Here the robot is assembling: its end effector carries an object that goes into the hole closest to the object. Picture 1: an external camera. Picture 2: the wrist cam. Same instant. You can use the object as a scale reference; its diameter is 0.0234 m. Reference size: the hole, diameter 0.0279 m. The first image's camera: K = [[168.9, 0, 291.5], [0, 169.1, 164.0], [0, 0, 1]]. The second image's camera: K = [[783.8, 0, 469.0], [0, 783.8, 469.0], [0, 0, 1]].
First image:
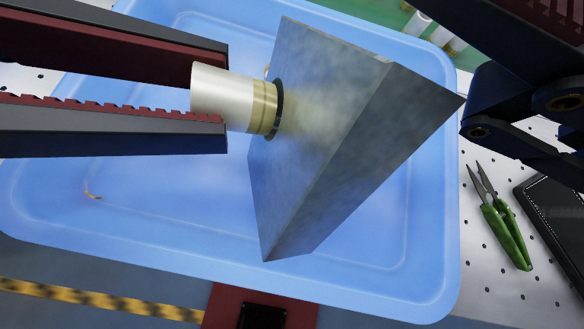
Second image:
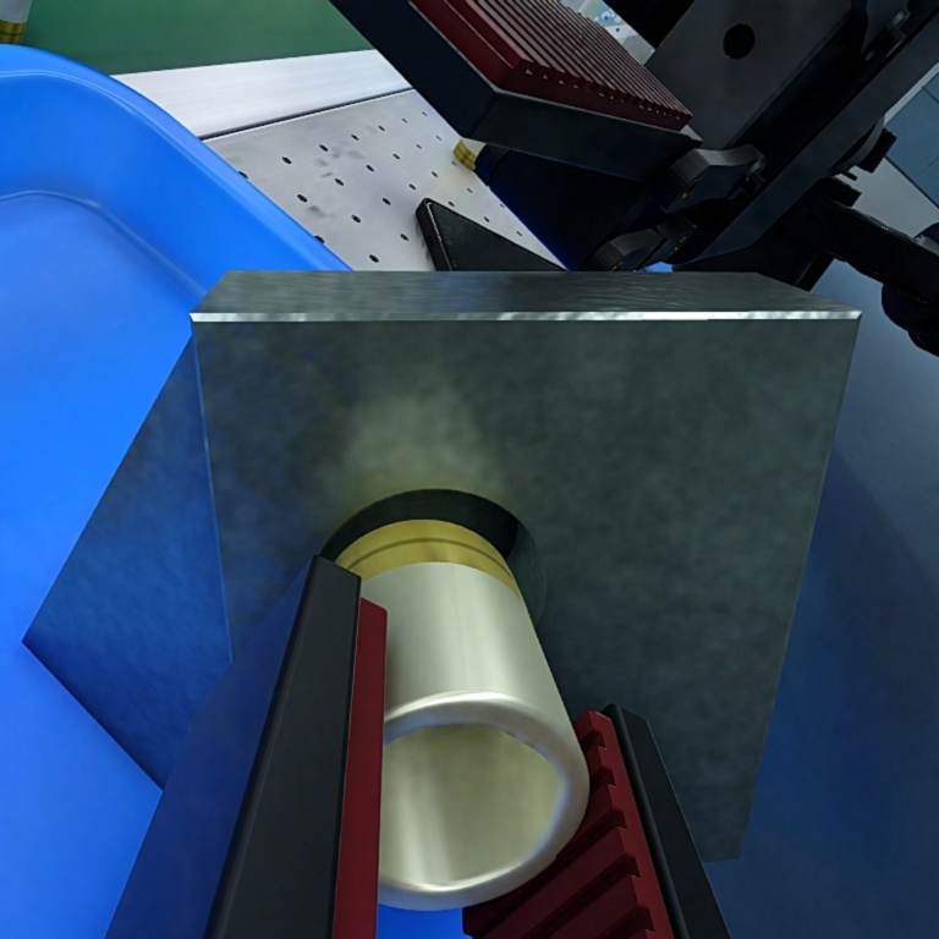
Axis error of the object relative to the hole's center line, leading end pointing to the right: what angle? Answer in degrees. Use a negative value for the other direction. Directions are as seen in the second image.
-1
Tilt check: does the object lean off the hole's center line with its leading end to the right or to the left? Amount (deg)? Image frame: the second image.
1 degree left
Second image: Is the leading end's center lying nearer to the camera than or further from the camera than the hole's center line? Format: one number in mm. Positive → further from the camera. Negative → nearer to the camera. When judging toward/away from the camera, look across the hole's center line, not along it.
0.5
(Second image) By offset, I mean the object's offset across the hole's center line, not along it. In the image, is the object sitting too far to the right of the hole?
No
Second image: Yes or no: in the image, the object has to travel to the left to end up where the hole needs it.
No
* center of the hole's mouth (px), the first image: (271, 111)
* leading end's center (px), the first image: (268, 110)
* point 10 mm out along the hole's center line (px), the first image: (249, 106)
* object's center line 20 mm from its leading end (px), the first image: (221, 100)
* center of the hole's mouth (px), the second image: (429, 597)
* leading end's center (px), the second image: (417, 608)
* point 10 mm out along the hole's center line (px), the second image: (438, 648)
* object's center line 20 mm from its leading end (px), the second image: (437, 727)
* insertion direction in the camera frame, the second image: [-0.13, -0.40, 0.91]
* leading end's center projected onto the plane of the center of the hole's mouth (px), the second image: (417, 602)
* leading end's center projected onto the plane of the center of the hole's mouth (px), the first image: (270, 110)
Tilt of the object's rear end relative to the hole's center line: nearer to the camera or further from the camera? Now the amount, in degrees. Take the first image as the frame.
1 degree nearer
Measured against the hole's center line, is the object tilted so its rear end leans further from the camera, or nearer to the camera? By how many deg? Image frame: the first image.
1 degree nearer
